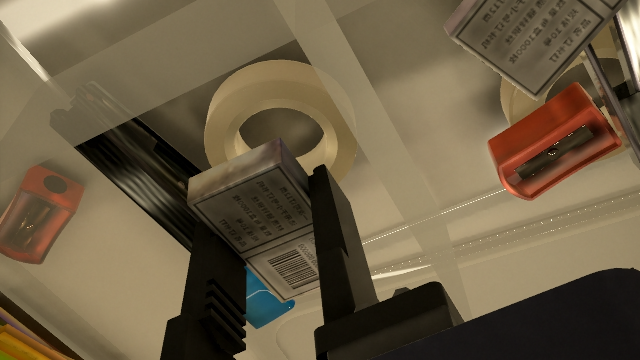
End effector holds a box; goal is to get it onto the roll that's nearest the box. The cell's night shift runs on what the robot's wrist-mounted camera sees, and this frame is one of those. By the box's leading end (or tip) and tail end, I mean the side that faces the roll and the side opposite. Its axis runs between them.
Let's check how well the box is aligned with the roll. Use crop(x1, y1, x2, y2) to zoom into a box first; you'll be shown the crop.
crop(130, 20, 440, 330)
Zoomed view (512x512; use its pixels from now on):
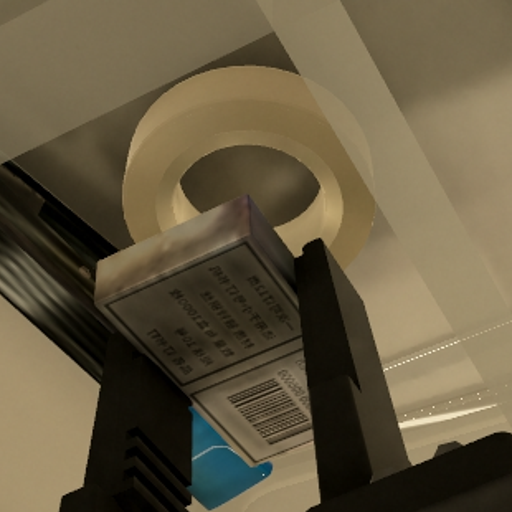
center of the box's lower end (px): [248, 320]
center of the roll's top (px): [249, 210]
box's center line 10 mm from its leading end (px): [250, 362]
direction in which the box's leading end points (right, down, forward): [-0.09, -0.68, 0.73]
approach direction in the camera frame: [-0.03, -0.63, 0.77]
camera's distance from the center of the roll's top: 20.3 cm
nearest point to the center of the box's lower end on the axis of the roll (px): [247, 276]
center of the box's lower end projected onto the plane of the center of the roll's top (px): [249, 253]

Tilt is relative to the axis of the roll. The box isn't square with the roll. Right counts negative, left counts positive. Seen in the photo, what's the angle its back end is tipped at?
-4°

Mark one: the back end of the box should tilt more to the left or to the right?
left

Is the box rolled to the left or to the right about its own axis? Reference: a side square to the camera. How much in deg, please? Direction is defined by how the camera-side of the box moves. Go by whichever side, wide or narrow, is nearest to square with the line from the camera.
left, 27 degrees

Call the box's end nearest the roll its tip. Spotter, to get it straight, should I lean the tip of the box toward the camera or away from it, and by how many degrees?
Away from the camera, 3°

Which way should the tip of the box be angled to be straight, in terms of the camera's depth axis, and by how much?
Away from the camera, 3°

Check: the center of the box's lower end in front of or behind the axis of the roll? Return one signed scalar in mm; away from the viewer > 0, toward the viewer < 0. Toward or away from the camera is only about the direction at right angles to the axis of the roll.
10.2

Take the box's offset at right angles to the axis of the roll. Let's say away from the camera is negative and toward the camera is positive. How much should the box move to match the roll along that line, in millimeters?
+10.2 mm
